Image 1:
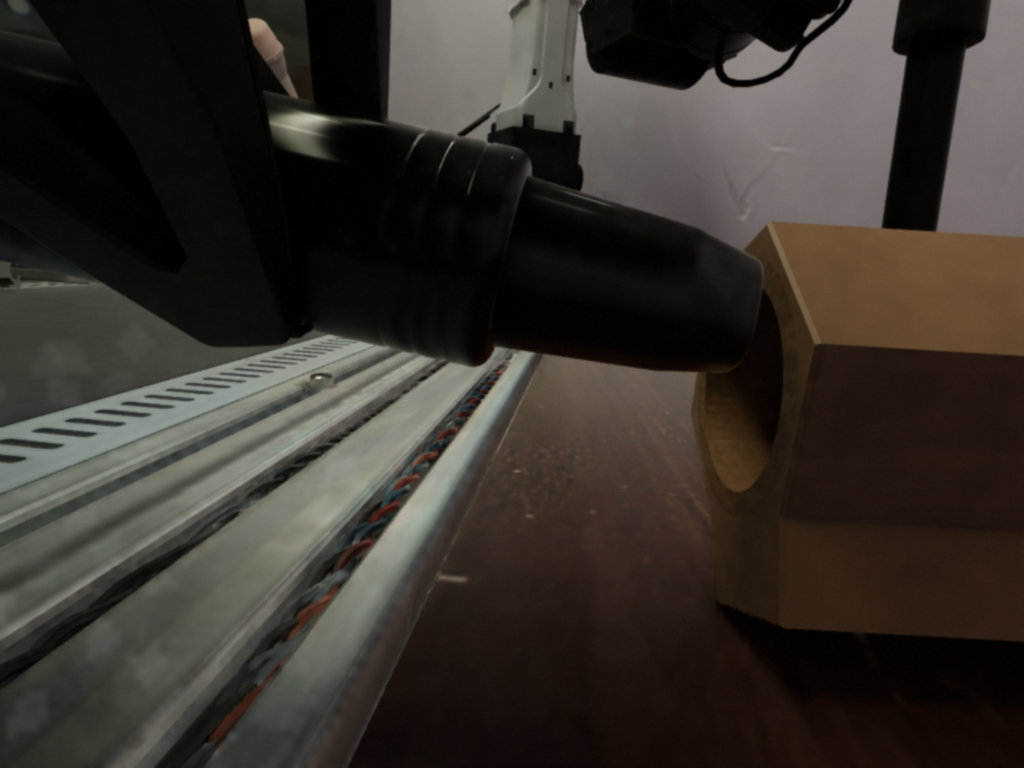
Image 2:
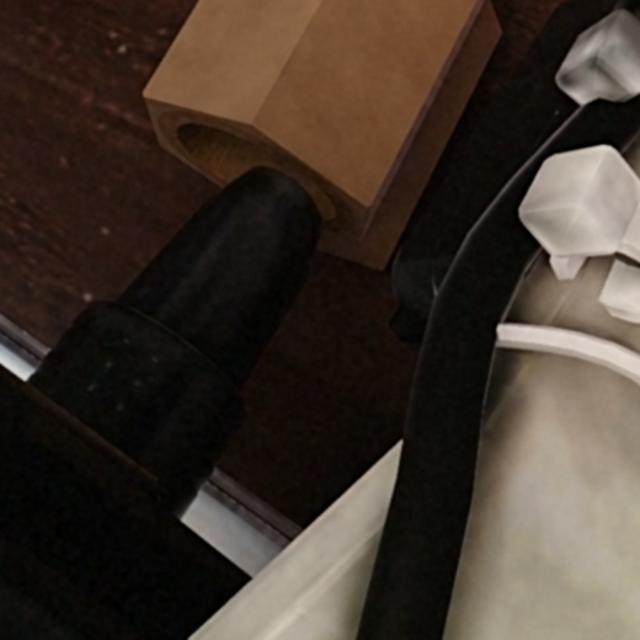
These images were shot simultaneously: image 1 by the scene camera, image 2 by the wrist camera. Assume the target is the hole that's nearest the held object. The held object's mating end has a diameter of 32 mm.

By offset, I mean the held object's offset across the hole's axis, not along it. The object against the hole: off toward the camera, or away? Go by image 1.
toward the camera

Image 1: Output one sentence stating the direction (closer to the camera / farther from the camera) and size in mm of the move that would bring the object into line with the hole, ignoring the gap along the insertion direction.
Move it 12.5 mm farther from the camera.

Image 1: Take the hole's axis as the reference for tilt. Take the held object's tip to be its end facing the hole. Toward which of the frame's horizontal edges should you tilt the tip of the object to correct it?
Toward the top edge

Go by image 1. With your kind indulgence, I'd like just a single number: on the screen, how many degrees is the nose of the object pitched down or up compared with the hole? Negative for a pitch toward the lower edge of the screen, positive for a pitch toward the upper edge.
-10°

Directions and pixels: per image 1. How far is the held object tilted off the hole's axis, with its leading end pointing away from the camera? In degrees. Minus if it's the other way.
-4

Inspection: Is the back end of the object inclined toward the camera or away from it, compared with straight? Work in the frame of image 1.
The back end is inclined 4° away from the camera.

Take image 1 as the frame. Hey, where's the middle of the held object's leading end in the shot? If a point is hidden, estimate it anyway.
(744, 317)

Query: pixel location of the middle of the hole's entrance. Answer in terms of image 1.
(737, 386)

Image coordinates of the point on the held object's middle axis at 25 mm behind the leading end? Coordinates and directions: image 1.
(575, 279)

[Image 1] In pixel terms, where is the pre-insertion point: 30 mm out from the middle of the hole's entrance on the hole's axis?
(557, 376)

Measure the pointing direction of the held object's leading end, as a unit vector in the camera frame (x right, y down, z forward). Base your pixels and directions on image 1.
[0.97, 0.23, -0.04]

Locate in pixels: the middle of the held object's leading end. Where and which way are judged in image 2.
(289, 195)

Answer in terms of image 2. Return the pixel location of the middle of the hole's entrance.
(255, 174)

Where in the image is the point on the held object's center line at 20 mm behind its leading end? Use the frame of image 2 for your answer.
(224, 284)

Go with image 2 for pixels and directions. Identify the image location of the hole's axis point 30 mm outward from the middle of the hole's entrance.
(177, 312)

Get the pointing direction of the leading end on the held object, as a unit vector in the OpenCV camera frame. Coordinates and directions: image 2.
[0.53, -0.74, 0.42]

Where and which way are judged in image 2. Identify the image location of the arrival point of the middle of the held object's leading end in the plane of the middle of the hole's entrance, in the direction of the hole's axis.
(300, 173)

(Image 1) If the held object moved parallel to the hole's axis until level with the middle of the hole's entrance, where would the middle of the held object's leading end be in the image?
(775, 319)
